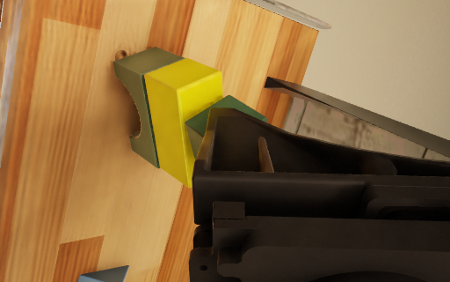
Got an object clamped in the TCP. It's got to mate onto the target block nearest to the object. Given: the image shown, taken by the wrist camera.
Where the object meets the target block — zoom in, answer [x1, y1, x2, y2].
[70, 32, 320, 282]
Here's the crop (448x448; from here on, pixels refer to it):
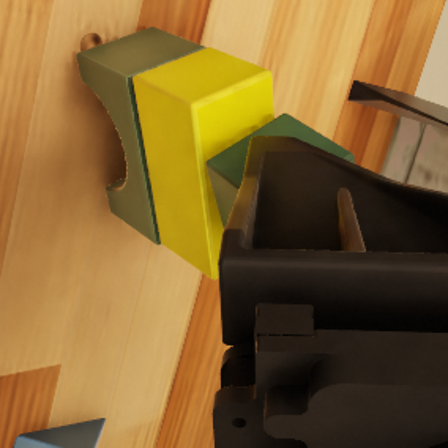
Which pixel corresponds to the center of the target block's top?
(242, 180)
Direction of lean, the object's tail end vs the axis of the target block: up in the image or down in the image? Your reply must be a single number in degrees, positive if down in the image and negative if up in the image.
6
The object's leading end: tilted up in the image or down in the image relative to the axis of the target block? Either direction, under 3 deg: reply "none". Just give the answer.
Up
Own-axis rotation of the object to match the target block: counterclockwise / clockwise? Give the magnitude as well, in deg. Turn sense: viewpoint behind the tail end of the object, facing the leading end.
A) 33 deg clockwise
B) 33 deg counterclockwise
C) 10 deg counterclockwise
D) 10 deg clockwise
D
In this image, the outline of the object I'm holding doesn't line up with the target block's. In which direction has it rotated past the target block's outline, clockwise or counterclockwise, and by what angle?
Counterclockwise, 10°.
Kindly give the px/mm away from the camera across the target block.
2.3
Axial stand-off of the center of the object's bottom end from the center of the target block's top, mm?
2.0 mm
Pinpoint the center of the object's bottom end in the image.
(253, 173)
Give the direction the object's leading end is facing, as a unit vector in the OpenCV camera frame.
[-0.63, -0.46, 0.63]
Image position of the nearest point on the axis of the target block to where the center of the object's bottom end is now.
(247, 183)
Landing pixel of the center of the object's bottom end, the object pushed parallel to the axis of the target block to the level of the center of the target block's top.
(249, 171)
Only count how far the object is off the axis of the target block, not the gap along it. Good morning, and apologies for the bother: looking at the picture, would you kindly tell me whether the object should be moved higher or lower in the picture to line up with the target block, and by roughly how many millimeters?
Lower, by 3.4 mm
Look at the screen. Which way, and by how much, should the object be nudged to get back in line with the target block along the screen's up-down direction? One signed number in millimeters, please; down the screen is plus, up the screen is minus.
+3.4 mm
